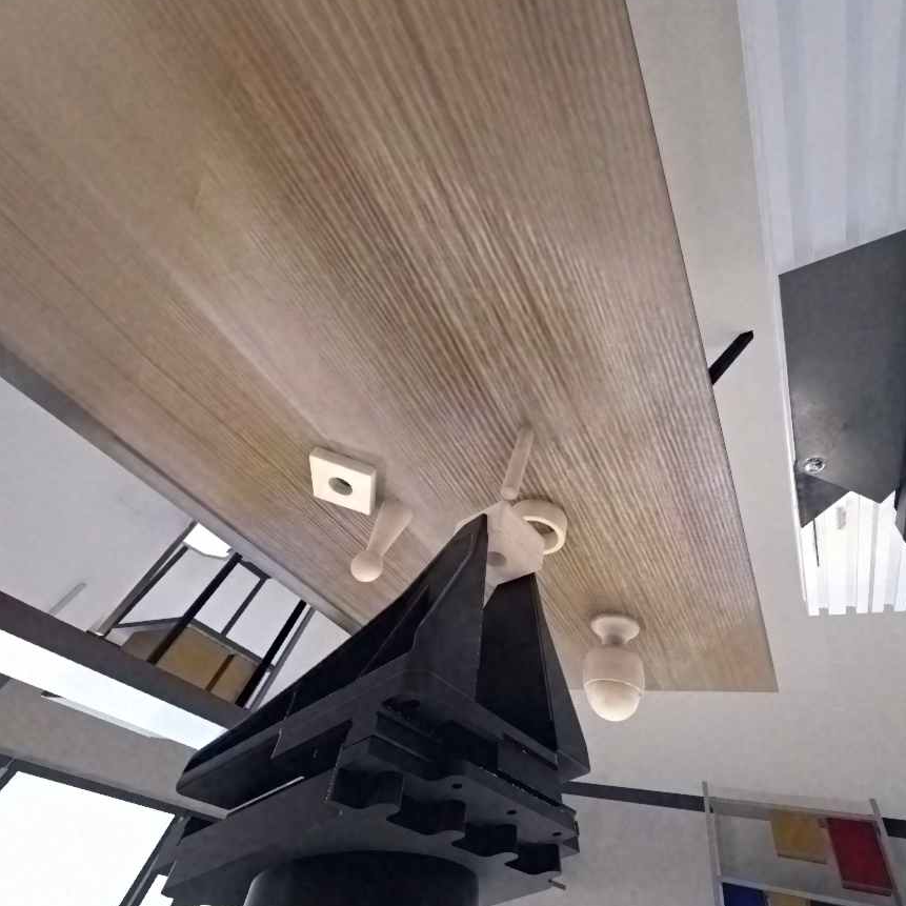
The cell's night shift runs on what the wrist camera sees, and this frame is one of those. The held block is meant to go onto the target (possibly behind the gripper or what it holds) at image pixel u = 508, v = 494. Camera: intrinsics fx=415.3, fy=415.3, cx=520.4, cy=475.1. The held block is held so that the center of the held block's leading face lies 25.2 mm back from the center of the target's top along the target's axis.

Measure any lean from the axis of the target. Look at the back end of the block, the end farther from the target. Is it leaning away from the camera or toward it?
Toward it

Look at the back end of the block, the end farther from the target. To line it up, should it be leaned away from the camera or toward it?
Away

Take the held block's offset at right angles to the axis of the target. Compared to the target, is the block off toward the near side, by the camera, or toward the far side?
Toward the near side, 2.3 mm.

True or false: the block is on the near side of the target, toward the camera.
True

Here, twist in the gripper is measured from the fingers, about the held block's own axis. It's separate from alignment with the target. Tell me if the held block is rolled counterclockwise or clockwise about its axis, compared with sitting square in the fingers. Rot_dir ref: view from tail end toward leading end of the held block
counterclockwise

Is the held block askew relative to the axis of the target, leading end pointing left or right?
left
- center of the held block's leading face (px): (501, 531)
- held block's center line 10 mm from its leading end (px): (497, 549)
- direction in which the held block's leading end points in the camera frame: [0.13, -0.65, 0.75]
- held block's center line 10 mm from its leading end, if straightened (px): (496, 549)
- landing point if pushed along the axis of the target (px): (513, 491)
